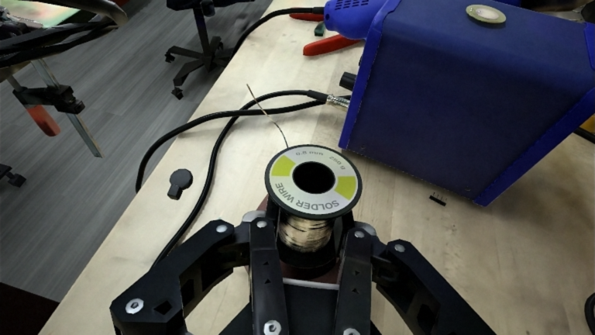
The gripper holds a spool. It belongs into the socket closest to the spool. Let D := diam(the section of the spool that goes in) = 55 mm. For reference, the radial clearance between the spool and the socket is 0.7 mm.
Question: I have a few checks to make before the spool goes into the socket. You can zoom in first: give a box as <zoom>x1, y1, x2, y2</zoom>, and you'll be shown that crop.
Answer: <zoom>170, 55, 450, 335</zoom>
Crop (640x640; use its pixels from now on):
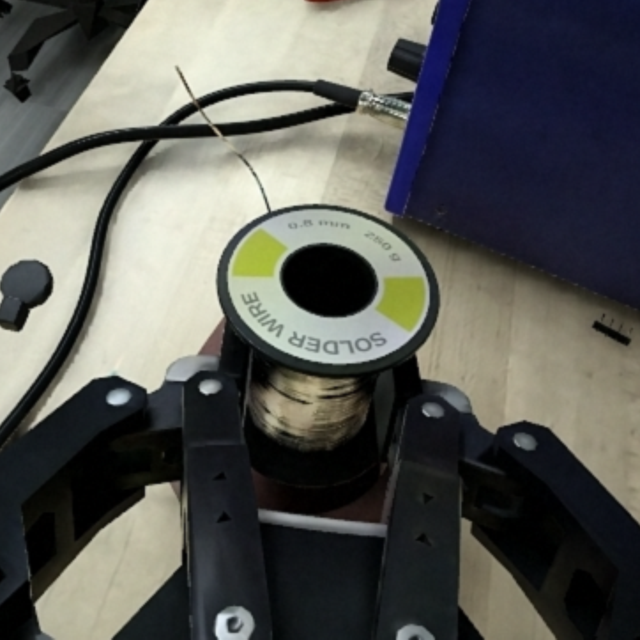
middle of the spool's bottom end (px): (306, 400)
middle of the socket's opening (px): (303, 418)
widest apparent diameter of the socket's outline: 186 px
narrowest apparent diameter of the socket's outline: 176 px
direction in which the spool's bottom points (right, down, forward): [-0.09, 0.69, 0.72]
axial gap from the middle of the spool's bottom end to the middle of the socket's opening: 4.8 mm
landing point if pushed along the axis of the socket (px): (305, 407)
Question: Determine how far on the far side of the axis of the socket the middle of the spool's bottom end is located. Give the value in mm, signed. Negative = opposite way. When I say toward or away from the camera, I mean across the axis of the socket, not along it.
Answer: 3.5
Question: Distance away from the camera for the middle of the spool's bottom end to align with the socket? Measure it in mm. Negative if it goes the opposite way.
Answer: -3.5
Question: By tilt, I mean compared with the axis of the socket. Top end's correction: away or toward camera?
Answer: toward
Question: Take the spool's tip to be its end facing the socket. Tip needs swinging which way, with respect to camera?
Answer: Away from the camera.
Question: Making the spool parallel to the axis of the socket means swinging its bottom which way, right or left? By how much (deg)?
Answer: right, 0.2 degrees
